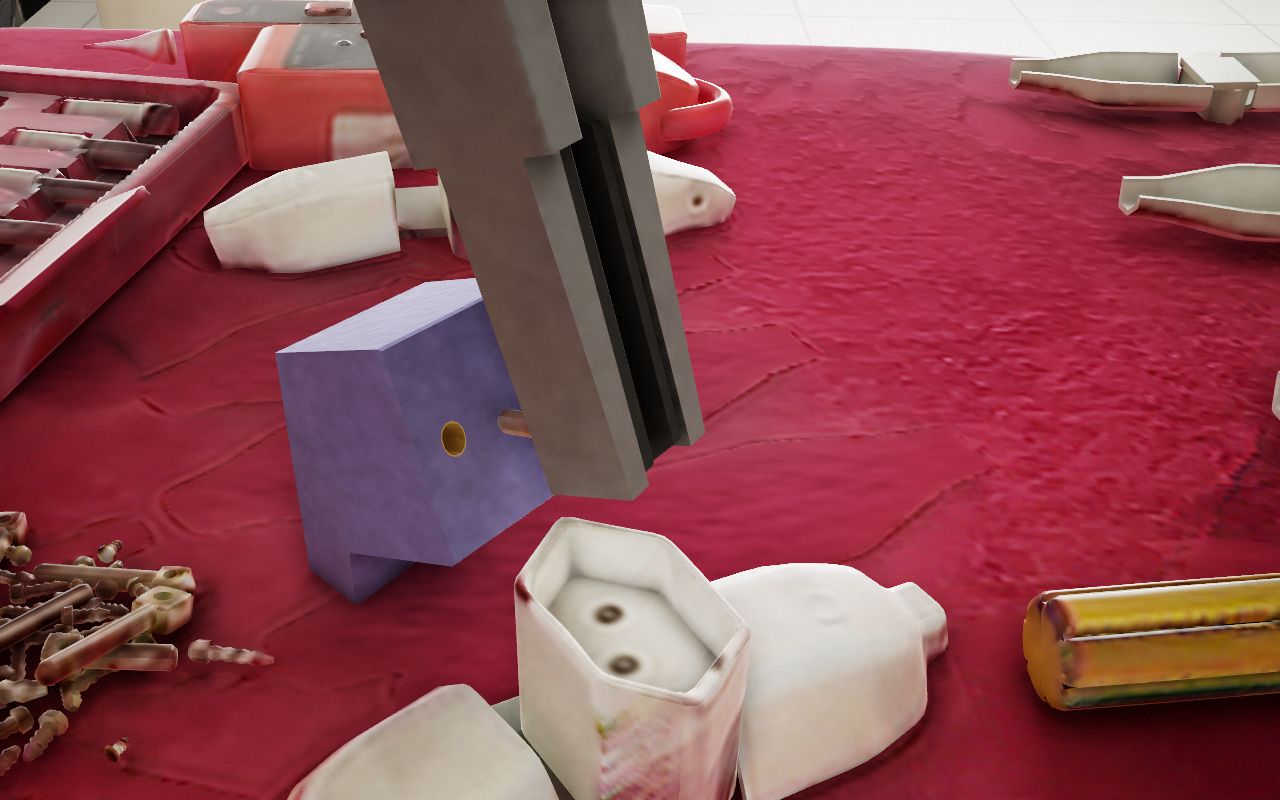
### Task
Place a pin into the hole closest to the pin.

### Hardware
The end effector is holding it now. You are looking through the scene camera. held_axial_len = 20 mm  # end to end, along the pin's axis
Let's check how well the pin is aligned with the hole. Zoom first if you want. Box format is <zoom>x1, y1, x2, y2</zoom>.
<zoom>410, 330, 560, 480</zoom>
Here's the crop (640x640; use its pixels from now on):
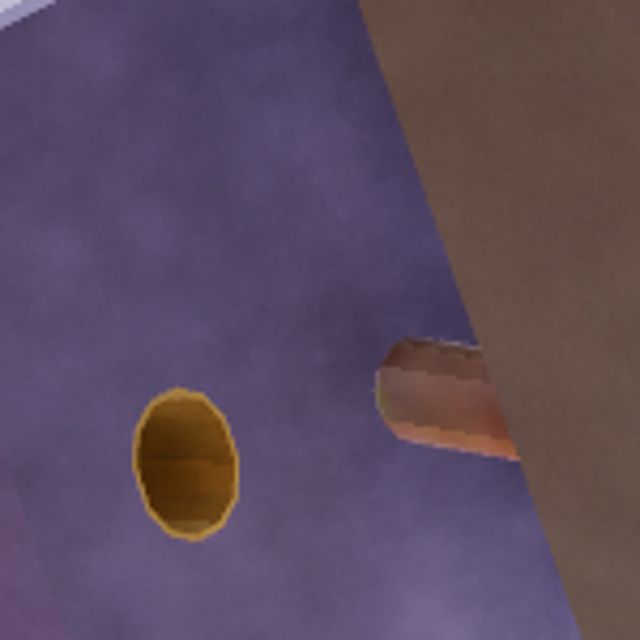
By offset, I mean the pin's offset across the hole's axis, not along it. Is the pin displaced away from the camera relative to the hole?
Yes
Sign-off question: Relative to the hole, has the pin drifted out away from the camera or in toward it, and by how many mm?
Out away from the camera, 7.5 mm
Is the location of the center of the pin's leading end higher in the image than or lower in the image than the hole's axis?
higher
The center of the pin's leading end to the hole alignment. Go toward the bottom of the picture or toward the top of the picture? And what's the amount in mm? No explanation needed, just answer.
down, 2.8 mm
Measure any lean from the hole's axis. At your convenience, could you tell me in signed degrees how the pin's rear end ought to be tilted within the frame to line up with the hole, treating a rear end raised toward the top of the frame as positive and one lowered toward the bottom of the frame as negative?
+4°
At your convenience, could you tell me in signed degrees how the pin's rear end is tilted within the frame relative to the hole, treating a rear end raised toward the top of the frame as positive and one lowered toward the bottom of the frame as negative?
-4°
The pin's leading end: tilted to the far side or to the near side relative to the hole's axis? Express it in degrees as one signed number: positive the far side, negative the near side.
-2
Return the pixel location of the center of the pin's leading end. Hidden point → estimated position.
(396, 387)
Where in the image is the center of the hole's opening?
(186, 464)
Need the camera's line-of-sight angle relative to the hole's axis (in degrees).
41°
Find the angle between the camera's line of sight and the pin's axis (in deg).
45°
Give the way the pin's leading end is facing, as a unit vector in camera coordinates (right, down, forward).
[-0.78, -0.08, 0.62]
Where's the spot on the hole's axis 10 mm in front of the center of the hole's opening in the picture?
(393, 472)
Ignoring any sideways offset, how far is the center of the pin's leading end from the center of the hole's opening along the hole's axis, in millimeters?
2.1 mm
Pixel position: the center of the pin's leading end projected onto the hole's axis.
(228, 466)
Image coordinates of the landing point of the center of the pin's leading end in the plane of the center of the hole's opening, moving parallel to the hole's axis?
(355, 386)
